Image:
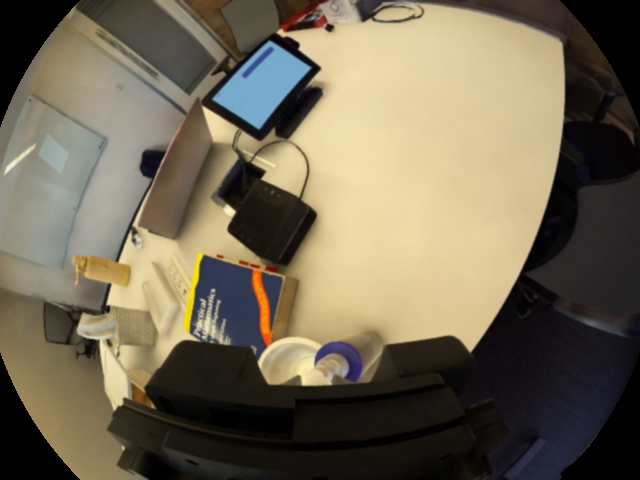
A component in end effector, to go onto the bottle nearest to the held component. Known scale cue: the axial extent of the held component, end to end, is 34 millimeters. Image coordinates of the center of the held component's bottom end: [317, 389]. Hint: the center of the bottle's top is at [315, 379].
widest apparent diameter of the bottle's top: 21 px
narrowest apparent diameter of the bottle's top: 18 px
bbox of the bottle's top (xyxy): [305, 369, 325, 388]
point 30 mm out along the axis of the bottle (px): [296, 389]
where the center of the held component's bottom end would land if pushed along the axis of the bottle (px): [326, 382]

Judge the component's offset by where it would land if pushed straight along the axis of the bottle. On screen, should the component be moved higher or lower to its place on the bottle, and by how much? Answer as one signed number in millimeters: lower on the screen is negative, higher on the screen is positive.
+2.1 mm

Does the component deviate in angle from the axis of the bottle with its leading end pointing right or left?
left
